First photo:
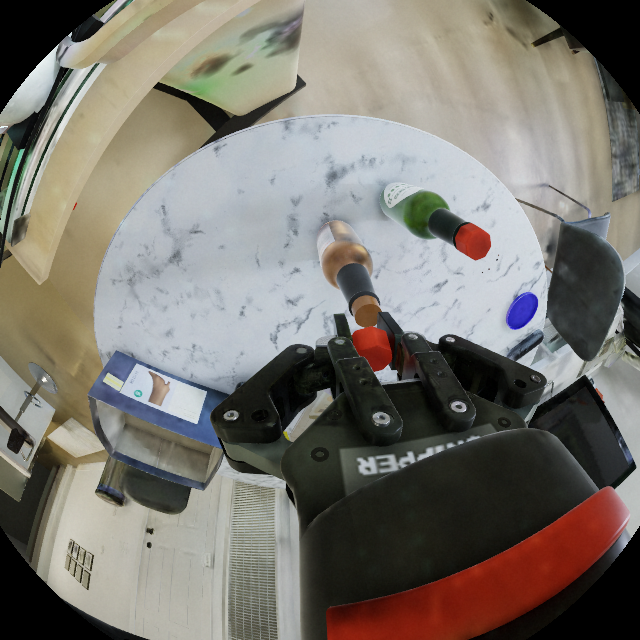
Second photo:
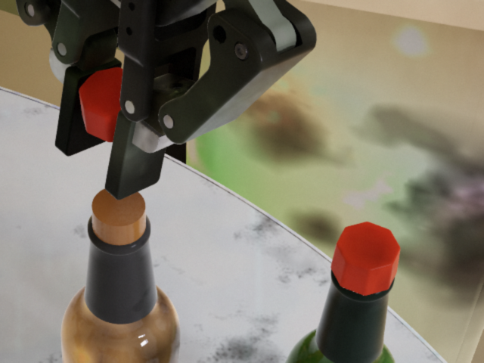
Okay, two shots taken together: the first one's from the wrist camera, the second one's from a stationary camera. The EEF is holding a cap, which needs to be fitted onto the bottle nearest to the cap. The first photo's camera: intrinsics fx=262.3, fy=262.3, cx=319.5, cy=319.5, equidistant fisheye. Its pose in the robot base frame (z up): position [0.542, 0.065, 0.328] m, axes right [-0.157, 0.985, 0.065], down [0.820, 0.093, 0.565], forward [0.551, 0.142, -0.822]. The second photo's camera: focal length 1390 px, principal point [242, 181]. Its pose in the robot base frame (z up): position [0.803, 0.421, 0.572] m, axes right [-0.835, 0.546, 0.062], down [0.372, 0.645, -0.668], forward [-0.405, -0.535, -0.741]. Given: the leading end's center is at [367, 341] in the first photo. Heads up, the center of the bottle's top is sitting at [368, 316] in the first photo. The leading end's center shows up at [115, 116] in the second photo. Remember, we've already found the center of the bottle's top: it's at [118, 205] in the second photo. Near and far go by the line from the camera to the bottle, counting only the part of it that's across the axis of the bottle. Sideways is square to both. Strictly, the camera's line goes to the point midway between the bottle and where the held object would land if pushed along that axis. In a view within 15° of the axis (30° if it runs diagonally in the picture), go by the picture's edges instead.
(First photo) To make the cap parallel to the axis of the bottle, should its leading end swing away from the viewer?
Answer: Yes

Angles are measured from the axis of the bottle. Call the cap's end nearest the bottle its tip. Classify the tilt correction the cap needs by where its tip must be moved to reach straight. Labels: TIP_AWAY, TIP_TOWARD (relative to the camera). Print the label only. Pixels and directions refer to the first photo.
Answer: TIP_AWAY

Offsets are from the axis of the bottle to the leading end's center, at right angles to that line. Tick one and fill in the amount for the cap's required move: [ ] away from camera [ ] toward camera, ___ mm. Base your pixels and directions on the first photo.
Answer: Away from camera, 10 mm

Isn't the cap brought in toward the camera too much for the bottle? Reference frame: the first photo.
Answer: Yes

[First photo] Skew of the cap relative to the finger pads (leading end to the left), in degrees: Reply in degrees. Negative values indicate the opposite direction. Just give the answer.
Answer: 0
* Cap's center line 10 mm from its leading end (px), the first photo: [370, 354]
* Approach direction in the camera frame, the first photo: [-0.07, -0.57, 0.82]
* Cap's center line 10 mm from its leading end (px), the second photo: [113, 97]
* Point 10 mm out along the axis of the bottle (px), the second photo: [118, 187]
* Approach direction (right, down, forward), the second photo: [-0.06, 0.67, 0.74]
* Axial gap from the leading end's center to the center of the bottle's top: 36 mm
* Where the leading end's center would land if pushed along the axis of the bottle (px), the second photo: [116, 182]
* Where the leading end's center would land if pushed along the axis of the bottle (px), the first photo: [356, 308]
